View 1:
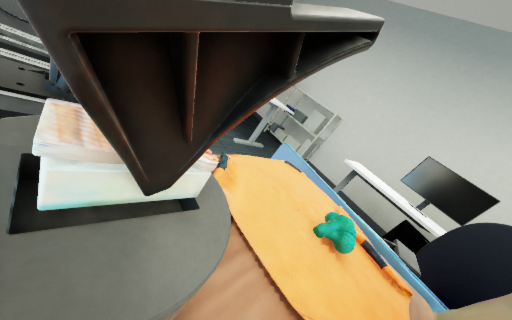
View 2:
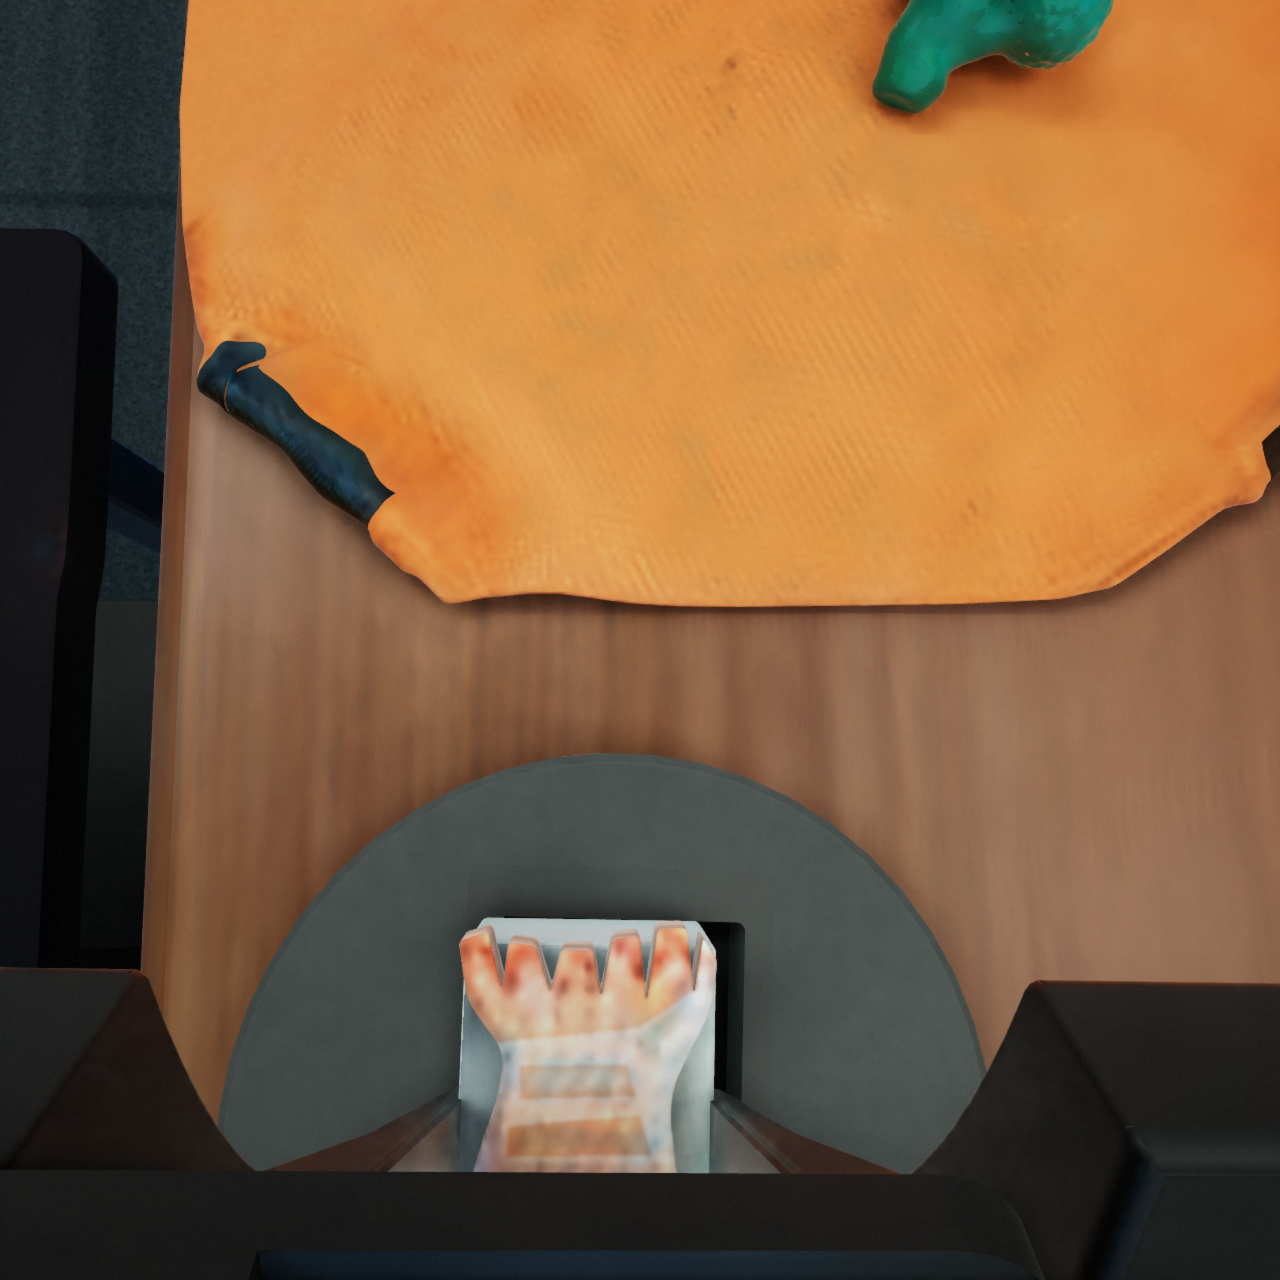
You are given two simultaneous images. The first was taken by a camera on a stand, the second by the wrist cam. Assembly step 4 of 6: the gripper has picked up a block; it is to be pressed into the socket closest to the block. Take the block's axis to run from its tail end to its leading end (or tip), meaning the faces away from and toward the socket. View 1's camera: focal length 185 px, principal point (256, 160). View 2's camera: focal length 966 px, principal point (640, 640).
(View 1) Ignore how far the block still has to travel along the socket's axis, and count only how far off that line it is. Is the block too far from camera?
Yes
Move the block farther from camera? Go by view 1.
No
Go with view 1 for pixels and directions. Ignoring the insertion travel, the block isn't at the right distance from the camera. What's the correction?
Bring it closer to the camera.
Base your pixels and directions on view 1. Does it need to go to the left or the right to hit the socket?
left
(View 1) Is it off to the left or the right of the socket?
right
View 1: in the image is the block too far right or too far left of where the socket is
too far right
